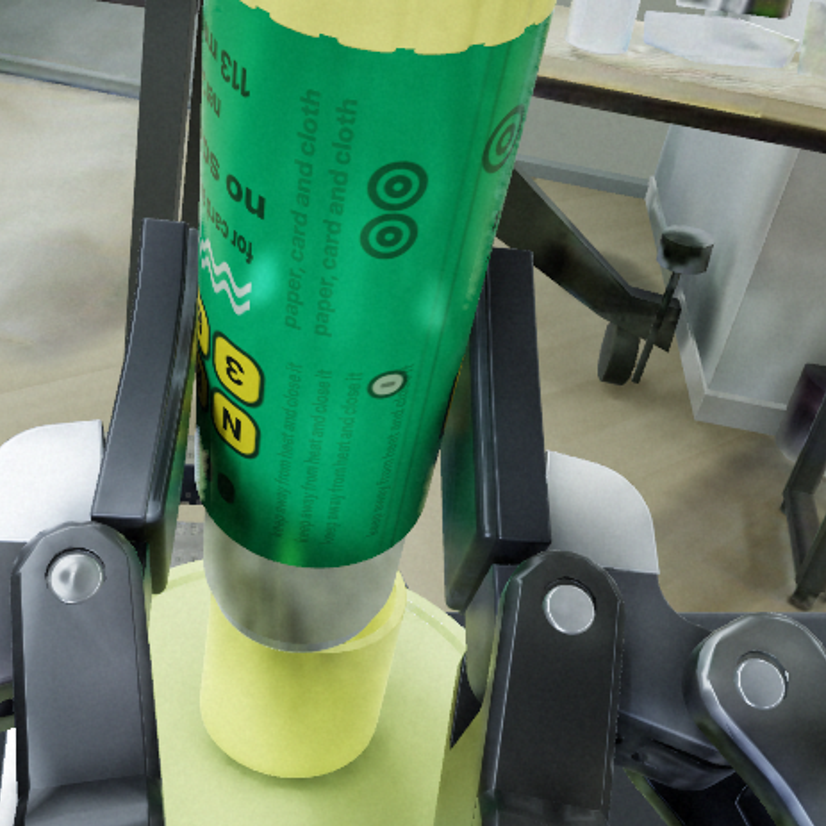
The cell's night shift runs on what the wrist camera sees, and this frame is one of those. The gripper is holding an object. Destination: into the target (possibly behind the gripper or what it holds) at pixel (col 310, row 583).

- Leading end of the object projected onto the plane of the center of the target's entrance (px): [287, 641]

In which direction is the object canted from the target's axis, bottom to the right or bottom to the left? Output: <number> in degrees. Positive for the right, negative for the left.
+1

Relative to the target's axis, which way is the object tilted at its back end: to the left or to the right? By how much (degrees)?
Left, 1°
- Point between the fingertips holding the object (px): [329, 284]
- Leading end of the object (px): [297, 578]
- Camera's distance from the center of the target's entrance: 18.9 cm
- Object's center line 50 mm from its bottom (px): [332, 329]

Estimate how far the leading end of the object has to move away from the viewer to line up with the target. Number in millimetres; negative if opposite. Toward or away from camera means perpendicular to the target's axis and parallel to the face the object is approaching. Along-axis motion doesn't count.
+13.6

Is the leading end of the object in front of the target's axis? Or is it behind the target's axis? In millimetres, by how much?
In front, 13.6 mm

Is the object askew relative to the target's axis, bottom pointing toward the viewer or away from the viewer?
Away

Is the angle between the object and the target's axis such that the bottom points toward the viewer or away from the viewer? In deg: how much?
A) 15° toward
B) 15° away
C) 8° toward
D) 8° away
B
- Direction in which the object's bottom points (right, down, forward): [-0.12, 0.65, 0.75]
